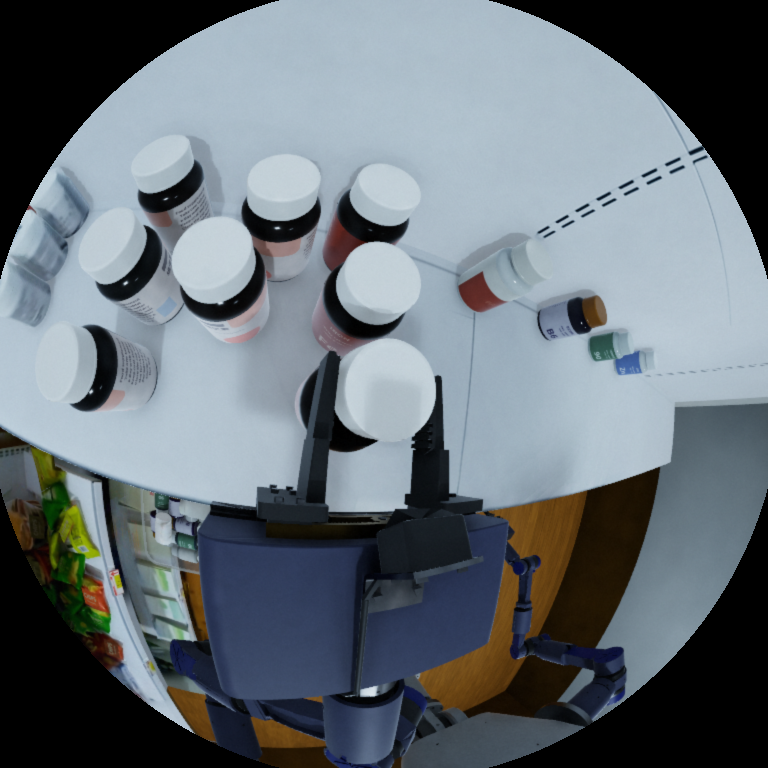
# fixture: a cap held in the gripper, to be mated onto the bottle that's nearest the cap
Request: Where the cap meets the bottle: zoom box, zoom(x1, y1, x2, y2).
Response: zoom(290, 260, 500, 470)
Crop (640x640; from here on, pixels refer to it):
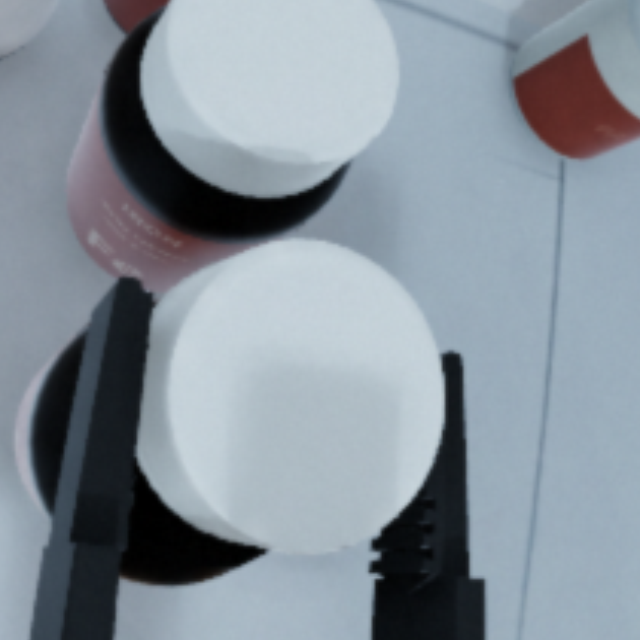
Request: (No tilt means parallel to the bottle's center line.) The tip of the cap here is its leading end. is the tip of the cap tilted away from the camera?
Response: no
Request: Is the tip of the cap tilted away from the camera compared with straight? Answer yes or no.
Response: no
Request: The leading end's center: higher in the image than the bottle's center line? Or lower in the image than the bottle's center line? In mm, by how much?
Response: 7 mm higher
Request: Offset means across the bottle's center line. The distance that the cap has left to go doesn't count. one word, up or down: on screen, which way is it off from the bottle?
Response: up
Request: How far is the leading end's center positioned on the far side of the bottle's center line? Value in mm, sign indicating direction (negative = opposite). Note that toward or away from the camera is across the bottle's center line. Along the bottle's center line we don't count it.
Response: 8
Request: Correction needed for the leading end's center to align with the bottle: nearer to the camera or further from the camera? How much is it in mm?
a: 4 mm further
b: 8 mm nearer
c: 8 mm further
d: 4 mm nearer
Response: b
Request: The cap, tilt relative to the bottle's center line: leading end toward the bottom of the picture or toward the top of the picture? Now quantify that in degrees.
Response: 0°
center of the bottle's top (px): x=214, y=445
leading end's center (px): x=265, y=399
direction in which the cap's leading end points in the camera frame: [-0.44, 0.06, 0.90]
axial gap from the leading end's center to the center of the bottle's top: 4 mm
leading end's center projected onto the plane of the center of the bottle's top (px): x=257, y=400
